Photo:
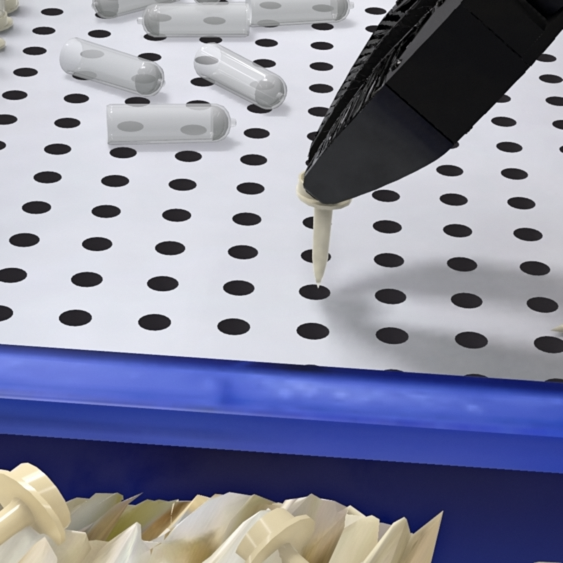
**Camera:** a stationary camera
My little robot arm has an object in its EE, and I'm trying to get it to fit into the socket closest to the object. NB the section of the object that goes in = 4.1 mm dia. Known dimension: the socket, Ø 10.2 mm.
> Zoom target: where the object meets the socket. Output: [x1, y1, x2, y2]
[240, 200, 390, 350]
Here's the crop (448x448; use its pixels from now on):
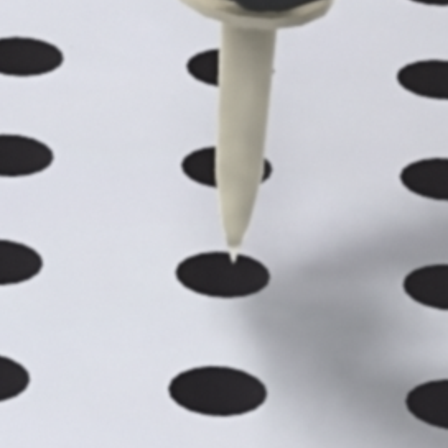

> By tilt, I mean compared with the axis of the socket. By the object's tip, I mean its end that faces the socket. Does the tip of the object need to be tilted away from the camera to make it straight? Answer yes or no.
yes

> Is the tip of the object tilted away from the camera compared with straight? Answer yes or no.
no

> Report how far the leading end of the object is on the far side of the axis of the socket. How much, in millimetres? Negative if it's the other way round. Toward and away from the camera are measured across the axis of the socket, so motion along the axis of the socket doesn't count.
-3

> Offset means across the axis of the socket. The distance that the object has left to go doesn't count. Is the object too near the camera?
Yes
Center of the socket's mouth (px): [222, 274]
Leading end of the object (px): [233, 264]
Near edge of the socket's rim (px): [221, 298]
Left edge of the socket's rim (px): [174, 271]
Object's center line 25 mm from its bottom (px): [247, 49]
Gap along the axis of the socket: 3 mm
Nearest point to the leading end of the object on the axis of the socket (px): [224, 251]
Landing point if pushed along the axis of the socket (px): [231, 286]
